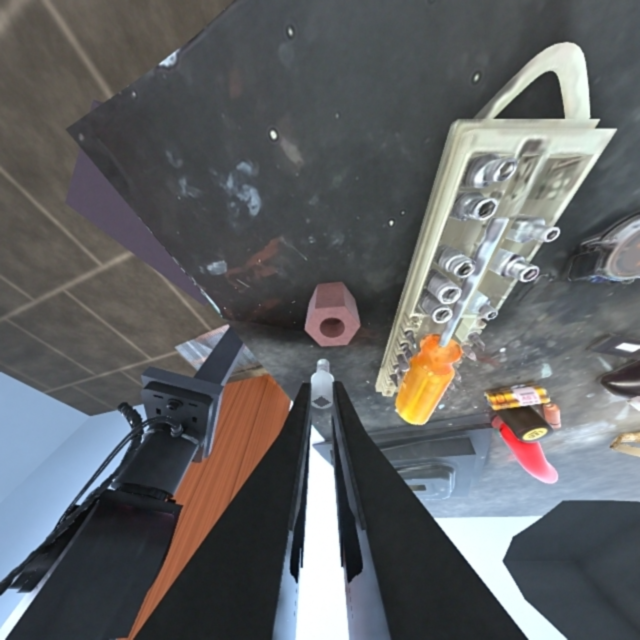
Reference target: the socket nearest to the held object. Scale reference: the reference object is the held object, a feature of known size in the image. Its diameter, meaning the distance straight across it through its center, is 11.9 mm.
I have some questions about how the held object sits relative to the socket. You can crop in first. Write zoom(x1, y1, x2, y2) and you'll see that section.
zoom(270, 290, 390, 410)
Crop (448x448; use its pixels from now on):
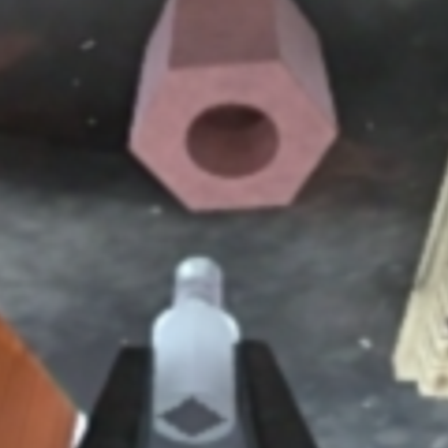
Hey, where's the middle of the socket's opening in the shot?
(232,142)
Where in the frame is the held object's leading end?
(198,272)
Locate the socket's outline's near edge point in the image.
(233,102)
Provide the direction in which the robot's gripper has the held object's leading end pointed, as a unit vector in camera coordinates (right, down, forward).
[0.05, -0.56, 0.83]
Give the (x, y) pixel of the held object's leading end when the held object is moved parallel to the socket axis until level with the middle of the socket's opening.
(202,168)
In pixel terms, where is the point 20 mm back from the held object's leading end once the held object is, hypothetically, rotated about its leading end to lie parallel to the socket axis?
(194,386)
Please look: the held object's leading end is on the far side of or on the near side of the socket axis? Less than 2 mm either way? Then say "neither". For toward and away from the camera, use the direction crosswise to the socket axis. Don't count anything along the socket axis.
far side
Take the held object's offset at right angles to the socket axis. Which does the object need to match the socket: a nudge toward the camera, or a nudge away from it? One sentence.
It needs a nudge toward the camera.
